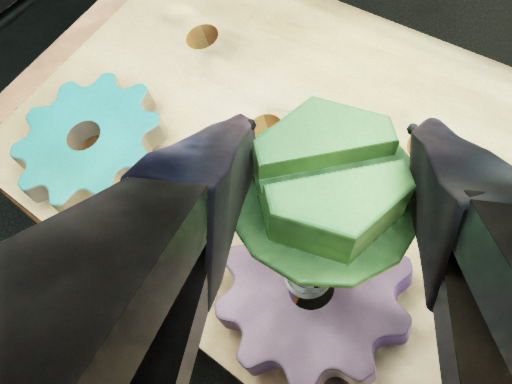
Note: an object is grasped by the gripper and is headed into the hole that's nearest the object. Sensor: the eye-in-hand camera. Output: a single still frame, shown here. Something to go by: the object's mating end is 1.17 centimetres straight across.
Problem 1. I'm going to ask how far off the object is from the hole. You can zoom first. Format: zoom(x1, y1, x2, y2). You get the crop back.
zoom(190, 180, 370, 360)
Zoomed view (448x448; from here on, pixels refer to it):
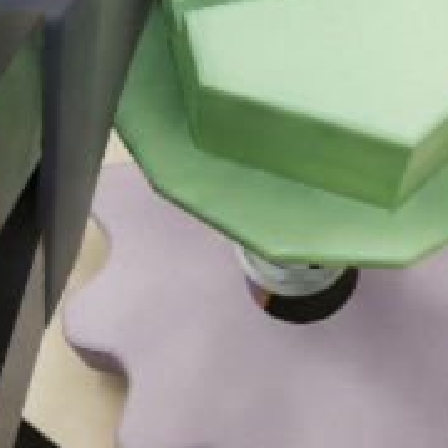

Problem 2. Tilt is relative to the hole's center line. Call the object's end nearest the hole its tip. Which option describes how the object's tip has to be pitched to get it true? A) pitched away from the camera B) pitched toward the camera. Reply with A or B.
B

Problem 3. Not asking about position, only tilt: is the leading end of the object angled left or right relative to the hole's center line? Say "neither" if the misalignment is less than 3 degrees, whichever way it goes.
left

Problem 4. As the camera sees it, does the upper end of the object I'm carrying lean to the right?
Yes

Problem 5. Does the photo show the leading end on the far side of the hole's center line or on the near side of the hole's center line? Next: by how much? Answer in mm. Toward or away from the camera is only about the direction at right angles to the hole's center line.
near side, 0.3 mm
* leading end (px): [287, 244]
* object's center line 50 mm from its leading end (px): [335, 11]
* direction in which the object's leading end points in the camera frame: [0.01, 0.46, 0.89]
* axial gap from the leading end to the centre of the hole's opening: 7.9 mm
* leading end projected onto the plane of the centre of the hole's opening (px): [297, 271]
